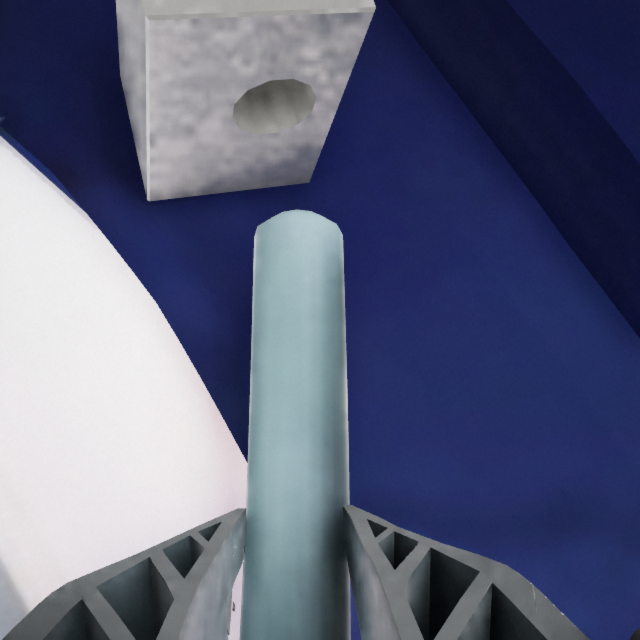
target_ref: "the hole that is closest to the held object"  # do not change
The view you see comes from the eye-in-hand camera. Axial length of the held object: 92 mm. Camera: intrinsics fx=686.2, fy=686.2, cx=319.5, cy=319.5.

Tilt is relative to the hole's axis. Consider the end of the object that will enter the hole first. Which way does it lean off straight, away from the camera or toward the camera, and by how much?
Away from the camera, 5.6°
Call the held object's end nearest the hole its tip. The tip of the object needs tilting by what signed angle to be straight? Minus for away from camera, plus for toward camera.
+5.6°
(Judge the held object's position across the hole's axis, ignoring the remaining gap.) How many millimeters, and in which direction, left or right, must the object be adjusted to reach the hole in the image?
1.9 mm, right
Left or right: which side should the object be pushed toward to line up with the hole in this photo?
right
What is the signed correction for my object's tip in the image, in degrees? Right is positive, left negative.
-14.6°
